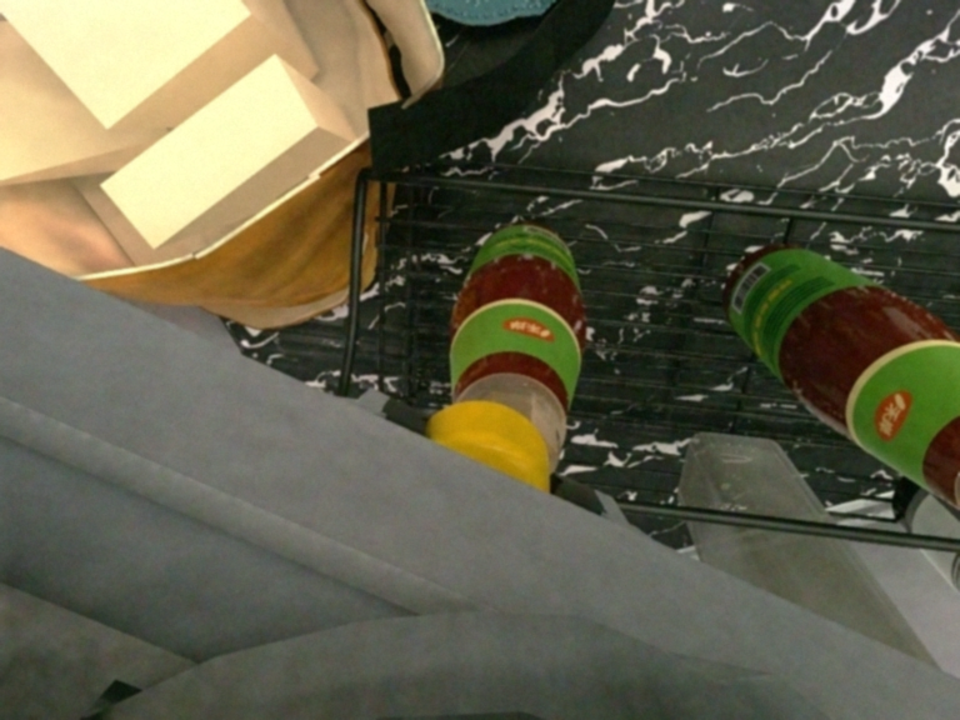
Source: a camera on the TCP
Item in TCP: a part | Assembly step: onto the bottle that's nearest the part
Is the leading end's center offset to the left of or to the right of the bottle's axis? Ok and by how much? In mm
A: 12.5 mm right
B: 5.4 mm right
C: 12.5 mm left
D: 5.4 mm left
D

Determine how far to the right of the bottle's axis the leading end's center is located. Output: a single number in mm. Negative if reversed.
-5.4

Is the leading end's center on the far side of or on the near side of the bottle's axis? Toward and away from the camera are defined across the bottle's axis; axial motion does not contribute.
near side

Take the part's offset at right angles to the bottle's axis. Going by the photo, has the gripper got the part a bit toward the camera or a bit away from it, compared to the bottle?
A bit toward the camera, 1.8 mm.

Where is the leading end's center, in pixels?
(480, 461)

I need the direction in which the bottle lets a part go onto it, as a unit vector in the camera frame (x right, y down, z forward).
[0.09, -0.38, 0.92]

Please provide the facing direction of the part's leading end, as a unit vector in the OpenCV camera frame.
[0.10, -0.37, 0.93]

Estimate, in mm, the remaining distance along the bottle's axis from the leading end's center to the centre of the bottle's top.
2.7 mm

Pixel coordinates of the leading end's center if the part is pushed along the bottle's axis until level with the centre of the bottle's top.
(481, 454)

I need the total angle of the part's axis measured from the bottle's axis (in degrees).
1°
